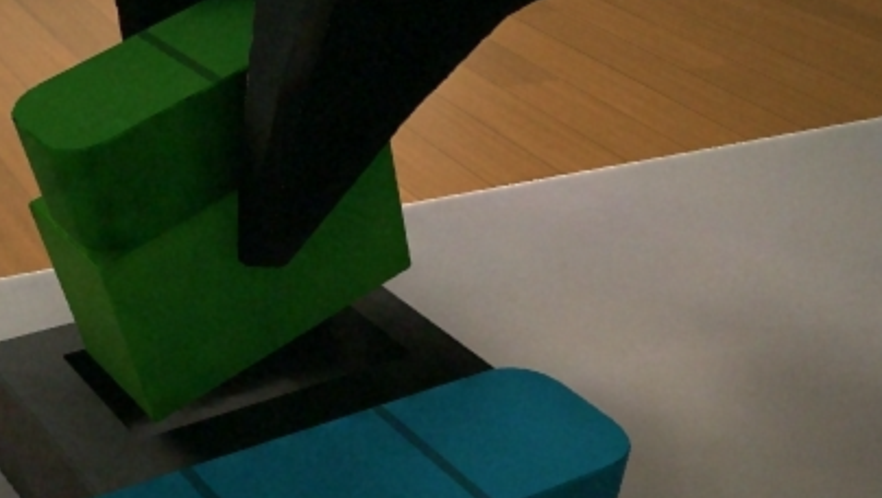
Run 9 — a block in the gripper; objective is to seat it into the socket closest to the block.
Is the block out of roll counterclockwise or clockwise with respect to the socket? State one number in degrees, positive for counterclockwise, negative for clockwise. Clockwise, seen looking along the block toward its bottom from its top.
0.6

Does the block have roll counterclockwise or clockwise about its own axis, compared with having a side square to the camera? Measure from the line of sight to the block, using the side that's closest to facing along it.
Counterclockwise

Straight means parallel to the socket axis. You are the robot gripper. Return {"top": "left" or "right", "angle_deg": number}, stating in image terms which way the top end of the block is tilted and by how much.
{"top": "left", "angle_deg": 15.0}

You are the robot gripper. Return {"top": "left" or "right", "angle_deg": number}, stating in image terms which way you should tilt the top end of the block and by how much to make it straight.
{"top": "right", "angle_deg": 15.0}

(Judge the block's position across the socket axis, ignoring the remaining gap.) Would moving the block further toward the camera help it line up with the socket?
No

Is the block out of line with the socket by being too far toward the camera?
Yes

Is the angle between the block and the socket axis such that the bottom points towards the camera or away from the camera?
Away

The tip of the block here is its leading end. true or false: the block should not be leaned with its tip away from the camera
true
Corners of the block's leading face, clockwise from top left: [85, 351], [328, 208], [413, 266], [157, 424]
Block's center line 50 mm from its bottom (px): [188, 95]
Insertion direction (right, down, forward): [-0.06, 0.84, 0.54]
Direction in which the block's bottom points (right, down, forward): [0.21, 0.72, 0.66]
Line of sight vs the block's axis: 51.4°
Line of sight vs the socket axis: 57.8°
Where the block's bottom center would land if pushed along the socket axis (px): [246, 360]
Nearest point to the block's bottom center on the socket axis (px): [242, 303]
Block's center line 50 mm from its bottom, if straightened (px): [263, 70]
